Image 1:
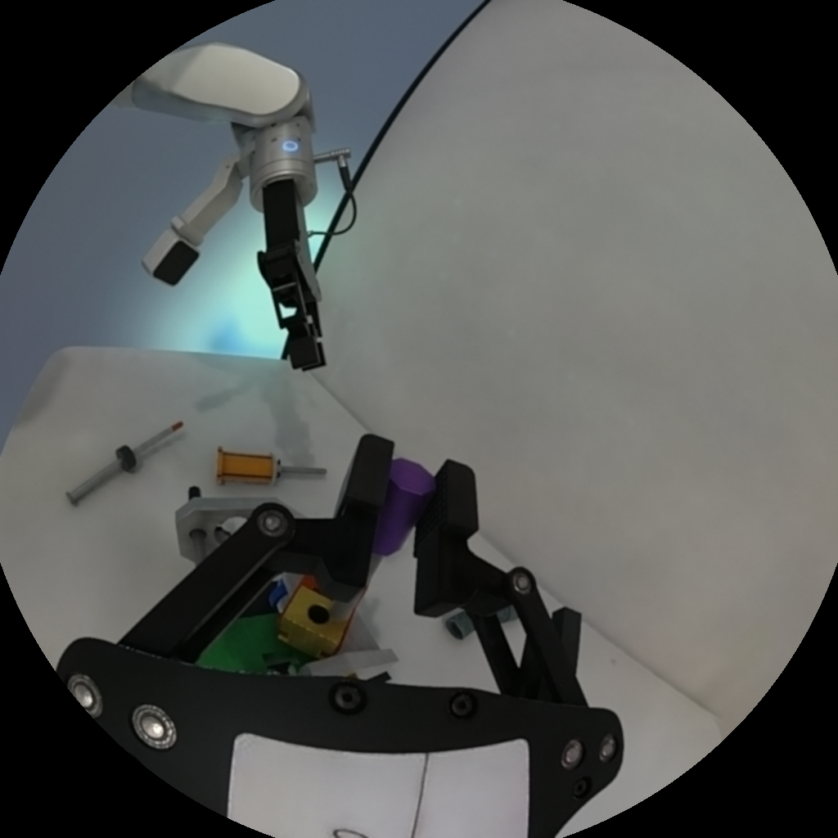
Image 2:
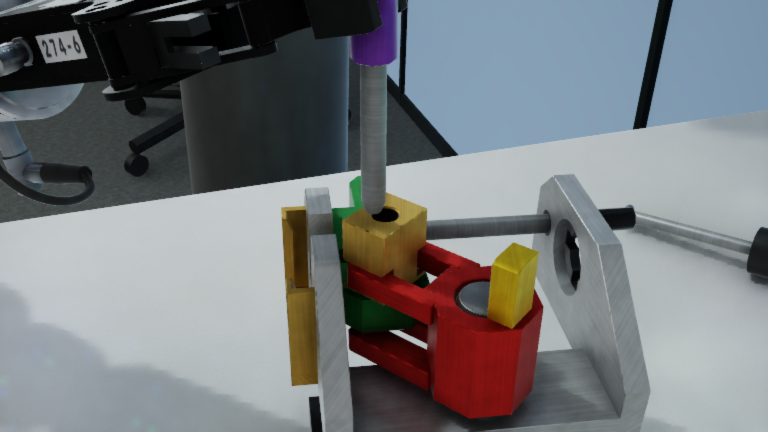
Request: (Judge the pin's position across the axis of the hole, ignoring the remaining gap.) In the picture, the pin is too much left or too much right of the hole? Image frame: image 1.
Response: Too much right

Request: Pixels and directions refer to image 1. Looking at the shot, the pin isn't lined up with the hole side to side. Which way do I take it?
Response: Left
